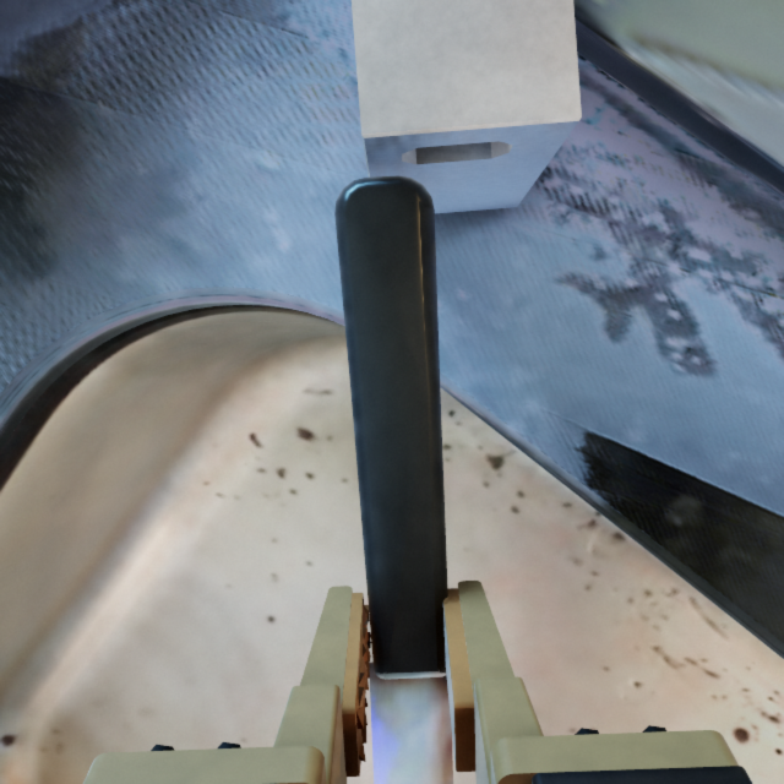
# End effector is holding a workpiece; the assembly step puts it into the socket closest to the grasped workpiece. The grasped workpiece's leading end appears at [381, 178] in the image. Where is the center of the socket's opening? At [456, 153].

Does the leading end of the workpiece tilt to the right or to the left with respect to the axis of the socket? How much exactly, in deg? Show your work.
Leading end at [381, 178]
50 mm back along its center line: [398, 456]
If it were straight, that would be at [403, 456]
The difference has a component of 5.2 px to the left
At about 5.51 px/mm, that's 5.2 / 5.51 = 0.9 mm
Its rear end leans asin(0.9 / 50) = 1° that way, so its leading end points to the right
Answer: 1° right
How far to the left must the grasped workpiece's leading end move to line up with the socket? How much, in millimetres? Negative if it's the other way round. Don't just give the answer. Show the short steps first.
Leading end at [381, 178], socket at [456, 153]
Gap along the axis ≈ 3.0 mm
Pushed straight in, it lands at [380, 161]
Its miss has a component of 76.4 px to the left
Scale that way ≈ 5.63 px/mm
Offset = 76.4 / 5.63 = 13.6 mm
Answer: -13.6
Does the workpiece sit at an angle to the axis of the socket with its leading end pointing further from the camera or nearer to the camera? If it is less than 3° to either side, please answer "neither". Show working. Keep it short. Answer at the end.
If it were straight, the workpiece would be seen about 78° from end-on
It's seen about 79° from end-on
Its rear end leans 79 - 78 = 1° further from the camera, so its leading end points nearer to the camera
Answer: neither
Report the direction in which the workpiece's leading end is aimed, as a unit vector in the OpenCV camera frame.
[-0.06, -1.00, -0.05]
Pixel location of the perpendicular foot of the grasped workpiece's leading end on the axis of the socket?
[457, 170]
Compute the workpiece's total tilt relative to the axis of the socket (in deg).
2
